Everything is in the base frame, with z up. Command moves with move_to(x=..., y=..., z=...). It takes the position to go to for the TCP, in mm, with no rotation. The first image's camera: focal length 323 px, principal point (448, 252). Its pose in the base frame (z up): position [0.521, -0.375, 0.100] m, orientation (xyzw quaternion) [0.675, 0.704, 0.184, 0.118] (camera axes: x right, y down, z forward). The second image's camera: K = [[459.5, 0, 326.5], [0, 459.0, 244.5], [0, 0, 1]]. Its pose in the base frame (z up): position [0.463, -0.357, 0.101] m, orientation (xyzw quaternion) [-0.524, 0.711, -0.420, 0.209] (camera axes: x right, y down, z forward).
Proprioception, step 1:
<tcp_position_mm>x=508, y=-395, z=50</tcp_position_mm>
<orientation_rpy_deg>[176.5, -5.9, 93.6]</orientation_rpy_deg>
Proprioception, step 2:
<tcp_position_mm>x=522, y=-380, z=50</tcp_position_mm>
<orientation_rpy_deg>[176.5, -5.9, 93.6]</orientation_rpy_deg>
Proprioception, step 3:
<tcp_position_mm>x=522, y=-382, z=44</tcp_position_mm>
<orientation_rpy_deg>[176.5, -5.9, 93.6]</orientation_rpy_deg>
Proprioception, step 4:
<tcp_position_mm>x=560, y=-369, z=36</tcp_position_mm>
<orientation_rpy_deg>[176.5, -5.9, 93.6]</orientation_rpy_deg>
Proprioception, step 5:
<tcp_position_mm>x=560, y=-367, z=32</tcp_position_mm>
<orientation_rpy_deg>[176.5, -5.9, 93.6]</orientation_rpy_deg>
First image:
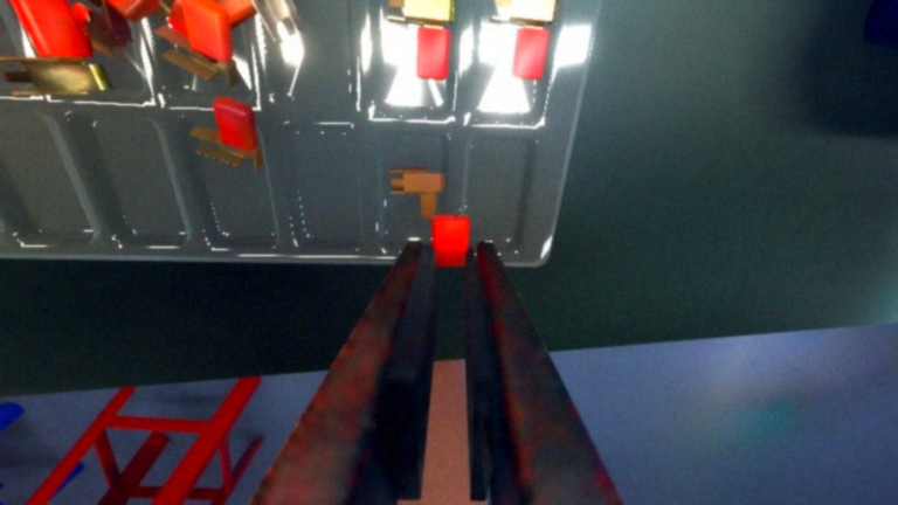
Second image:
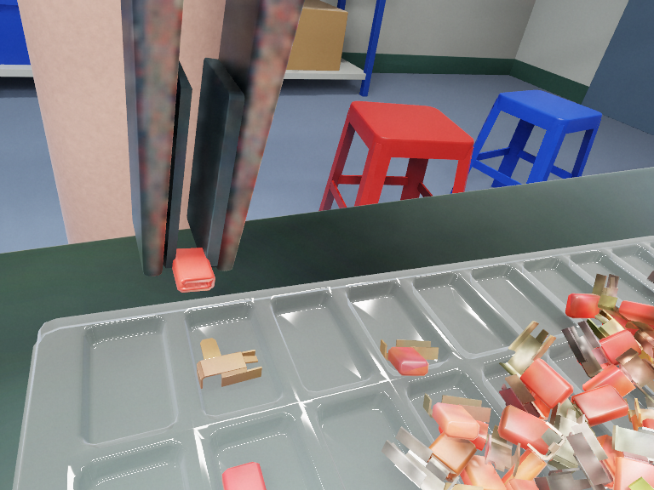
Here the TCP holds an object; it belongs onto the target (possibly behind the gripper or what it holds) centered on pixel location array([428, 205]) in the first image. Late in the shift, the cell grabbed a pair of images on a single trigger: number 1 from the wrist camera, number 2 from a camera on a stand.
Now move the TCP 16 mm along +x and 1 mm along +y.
move_to(x=576, y=-366, z=32)

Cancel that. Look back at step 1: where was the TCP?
x=508, y=-395, z=50

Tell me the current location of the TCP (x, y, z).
x=560, y=-367, z=32

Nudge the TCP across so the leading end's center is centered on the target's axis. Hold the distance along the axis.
move_to(x=560, y=-371, z=32)
